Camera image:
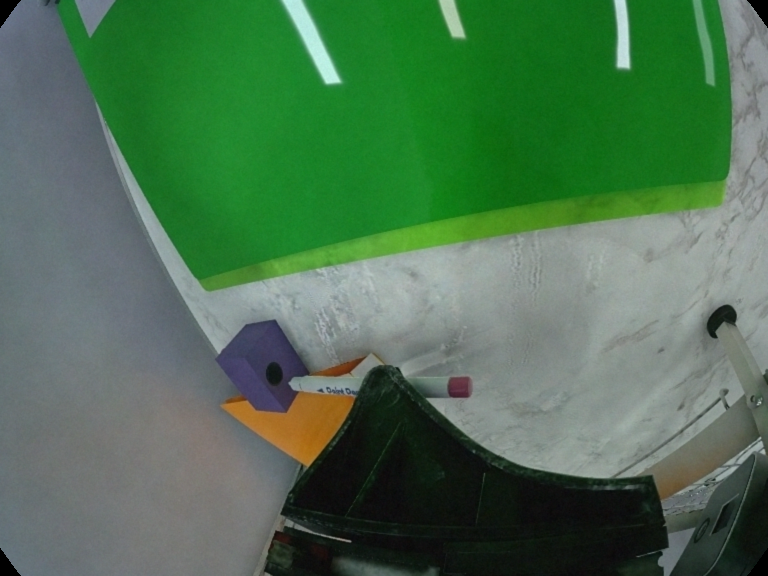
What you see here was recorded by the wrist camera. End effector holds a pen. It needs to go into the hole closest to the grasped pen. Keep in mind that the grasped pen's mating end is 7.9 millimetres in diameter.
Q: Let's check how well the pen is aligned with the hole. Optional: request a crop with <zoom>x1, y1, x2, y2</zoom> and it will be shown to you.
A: <zoom>220, 310, 320, 410</zoom>
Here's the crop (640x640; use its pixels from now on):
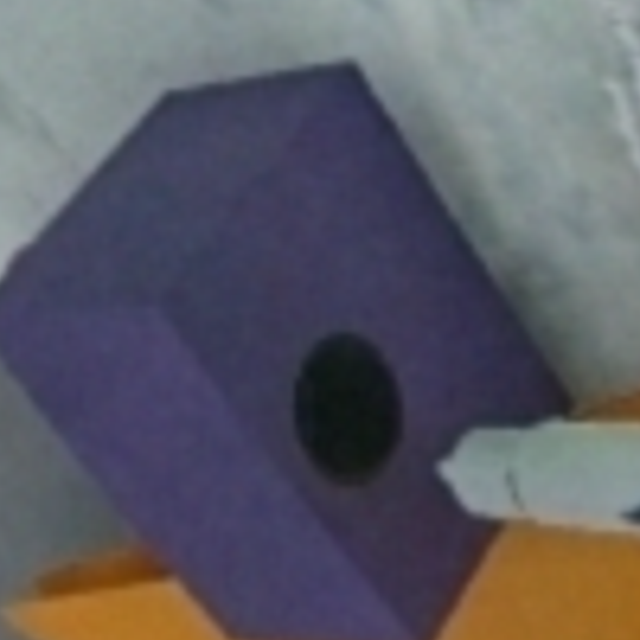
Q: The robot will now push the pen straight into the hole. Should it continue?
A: Not yet. Swing the pen's back end 3 degrees up in the image and 6 degrees away from the camera, pivoting on its leading end. Move the pen 5.8 mm up in the image and 6.4 mm away from the camera. Then push it straight in.
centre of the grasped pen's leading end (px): (444, 468)
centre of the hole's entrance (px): (349, 409)
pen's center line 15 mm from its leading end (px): (556, 476)
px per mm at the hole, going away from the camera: 6.9
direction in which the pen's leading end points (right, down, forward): [-0.85, 0.14, 0.51]
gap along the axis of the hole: 18.8 mm
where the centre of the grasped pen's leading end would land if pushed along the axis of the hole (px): (306, 467)
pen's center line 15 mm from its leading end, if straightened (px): (567, 466)
